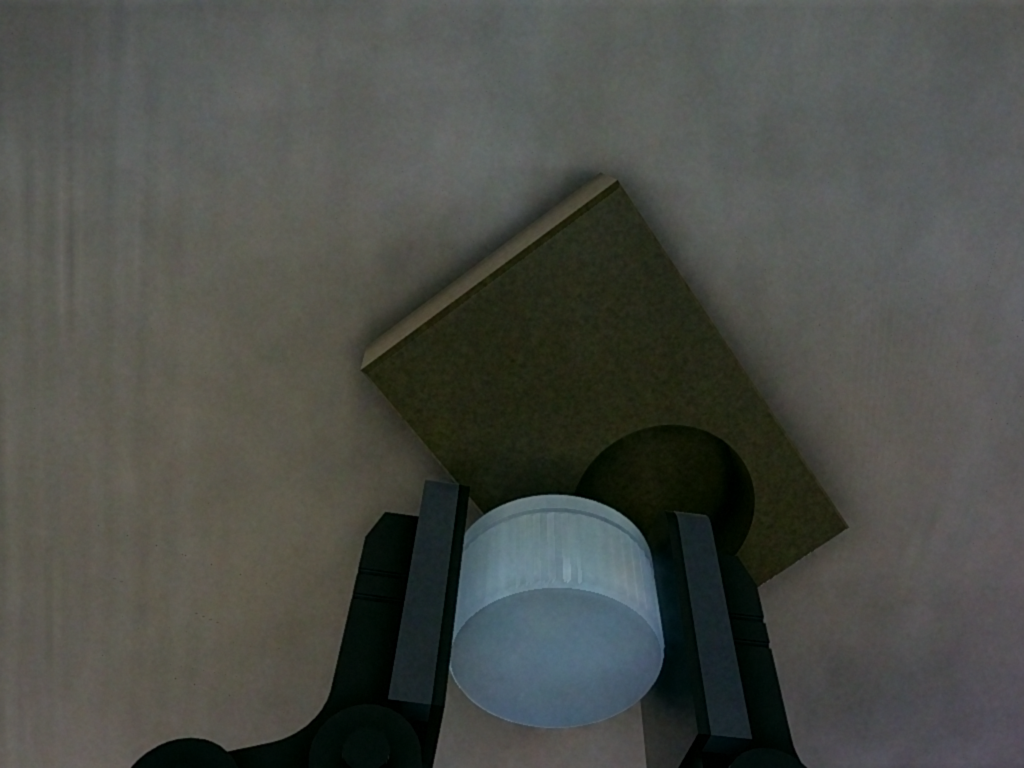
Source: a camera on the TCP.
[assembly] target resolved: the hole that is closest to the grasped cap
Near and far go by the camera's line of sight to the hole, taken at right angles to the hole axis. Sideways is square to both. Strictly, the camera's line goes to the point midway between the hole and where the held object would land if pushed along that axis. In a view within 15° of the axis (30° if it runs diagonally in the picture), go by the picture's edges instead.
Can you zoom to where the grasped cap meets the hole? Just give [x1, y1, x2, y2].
[310, 138, 940, 768]
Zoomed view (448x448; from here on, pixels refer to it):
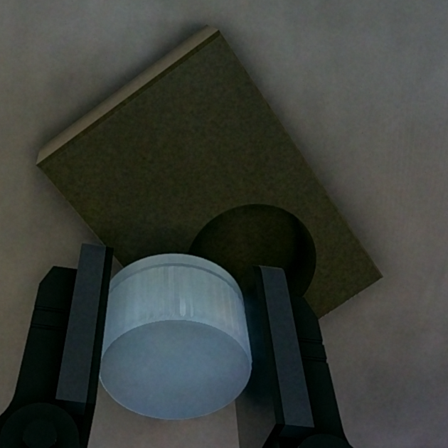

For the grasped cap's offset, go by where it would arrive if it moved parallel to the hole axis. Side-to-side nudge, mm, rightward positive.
20.3 mm

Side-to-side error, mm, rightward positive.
-20.3 mm

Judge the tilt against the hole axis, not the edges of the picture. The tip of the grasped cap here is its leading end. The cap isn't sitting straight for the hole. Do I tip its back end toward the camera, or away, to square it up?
Toward

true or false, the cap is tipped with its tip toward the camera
true

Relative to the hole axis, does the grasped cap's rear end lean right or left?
Left

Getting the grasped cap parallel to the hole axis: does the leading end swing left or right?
Left
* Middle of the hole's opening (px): [251, 266]
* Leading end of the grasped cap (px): [172, 306]
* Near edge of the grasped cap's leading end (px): [145, 256]
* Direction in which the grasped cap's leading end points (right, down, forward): [0.01, -0.55, 0.84]
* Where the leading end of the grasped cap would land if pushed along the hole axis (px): [163, 272]
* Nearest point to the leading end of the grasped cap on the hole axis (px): [270, 299]
